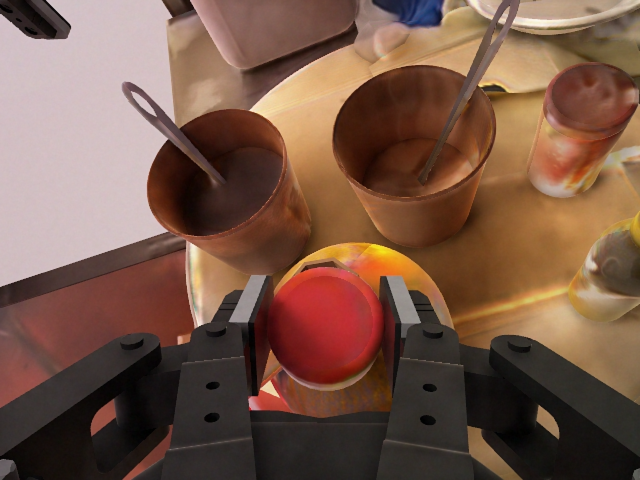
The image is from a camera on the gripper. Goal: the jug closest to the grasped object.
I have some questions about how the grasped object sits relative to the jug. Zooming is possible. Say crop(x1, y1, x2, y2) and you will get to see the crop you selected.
crop(230, 220, 490, 480)
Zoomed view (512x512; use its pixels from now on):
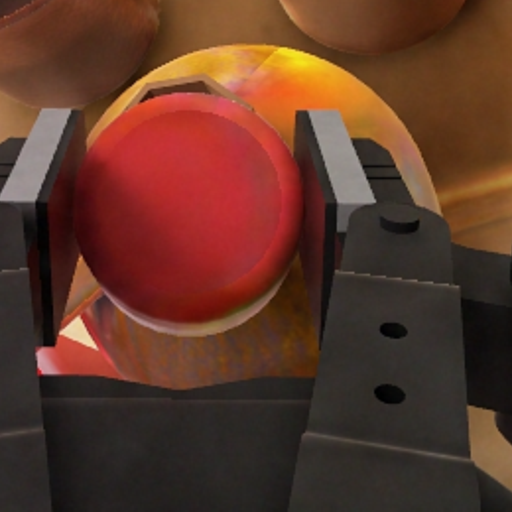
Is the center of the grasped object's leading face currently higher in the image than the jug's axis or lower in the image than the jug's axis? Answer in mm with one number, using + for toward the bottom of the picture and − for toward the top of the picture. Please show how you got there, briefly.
Bottom at [190, 228], jug at [181, 147]
Gap along the axis ≈ 7.1 mm
Pushed straight on, it lands at [199, 236]
Its miss has a component of 89.8 px toward the bottom of the picture
Scale that way ≈ 5.39 px/mm
Offset = 89.8 / 5.39 = 16.7 mm
Answer: 16.7
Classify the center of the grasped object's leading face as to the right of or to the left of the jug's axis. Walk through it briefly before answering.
Bottom at [190, 228], jug at [181, 147]
Gap along the axis ≈ 7.1 mm
Pushed straight on, it lands at [199, 236]
Its miss has a component of 16.9 px to the right
Scale that way ≈ 5.37 px/mm
Offset = 16.9 / 5.37 = 3.1 mm
Answer: right
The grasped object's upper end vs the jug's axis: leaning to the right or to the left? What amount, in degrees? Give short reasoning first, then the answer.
Bottom at [190, 228]
20 mm back along its center line: [188, 201]
If it were straight, that would be at [160, 200]
The difference has a component of 27.7 px to the right
At about 6.41 px/mm, that's 27.7 / 6.41 = 4.3 mm
Its upper end leans asin(4.3 / 20) = 12° that way, so its bottom points to the left
Answer: 12° right
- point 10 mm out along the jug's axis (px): [168, 131]
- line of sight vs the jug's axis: 22°
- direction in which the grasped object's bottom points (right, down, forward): [0.02, 0.39, 0.92]
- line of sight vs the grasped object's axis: 12°
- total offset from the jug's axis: 16.9 mm
